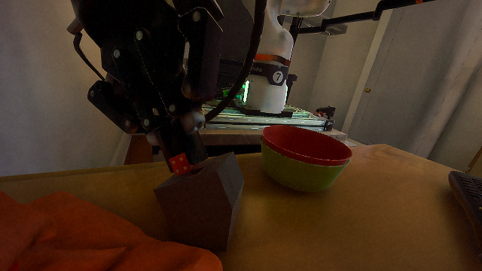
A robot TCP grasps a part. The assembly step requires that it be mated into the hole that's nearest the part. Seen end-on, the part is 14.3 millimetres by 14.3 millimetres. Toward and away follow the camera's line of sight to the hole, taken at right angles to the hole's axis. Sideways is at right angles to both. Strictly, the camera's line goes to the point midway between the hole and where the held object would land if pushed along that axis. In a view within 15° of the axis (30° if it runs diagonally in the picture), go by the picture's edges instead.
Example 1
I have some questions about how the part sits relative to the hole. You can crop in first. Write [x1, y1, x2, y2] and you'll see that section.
[140, 120, 240, 220]
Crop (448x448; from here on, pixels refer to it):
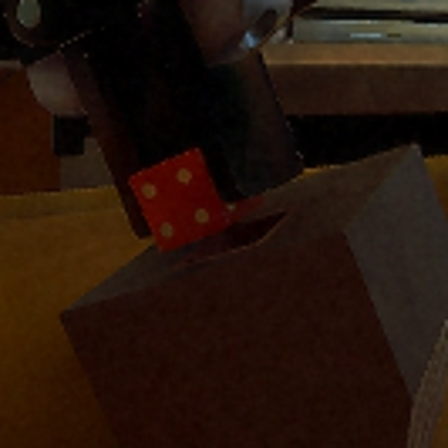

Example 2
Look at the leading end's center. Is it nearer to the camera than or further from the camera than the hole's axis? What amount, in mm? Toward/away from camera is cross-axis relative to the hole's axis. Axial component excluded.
Unclear from this view: probably between 3 mm nearer and 9 mm further. I'd look again from closer, or from another side.

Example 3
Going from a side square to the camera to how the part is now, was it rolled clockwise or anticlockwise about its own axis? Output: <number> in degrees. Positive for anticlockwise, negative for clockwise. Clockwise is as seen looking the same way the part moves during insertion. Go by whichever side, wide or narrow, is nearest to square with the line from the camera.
-34

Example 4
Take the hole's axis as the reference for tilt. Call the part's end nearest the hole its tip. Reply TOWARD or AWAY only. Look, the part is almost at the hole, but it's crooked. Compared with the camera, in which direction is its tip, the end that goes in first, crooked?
TOWARD

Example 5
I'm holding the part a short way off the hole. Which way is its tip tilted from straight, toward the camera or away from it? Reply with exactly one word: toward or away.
toward

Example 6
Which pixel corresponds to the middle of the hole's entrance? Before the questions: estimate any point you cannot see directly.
[239, 235]

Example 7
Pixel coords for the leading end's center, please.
[215, 228]

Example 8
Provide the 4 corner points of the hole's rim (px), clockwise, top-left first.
[182, 264], [224, 229], [292, 208], [257, 242]

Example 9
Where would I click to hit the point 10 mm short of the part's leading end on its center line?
[192, 176]

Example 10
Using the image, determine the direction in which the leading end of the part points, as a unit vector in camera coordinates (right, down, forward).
[0.39, 0.92, 0.03]

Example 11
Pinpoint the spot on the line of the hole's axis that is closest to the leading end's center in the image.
[234, 221]

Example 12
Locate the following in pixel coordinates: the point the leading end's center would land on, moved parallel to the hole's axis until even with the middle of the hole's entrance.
[221, 241]
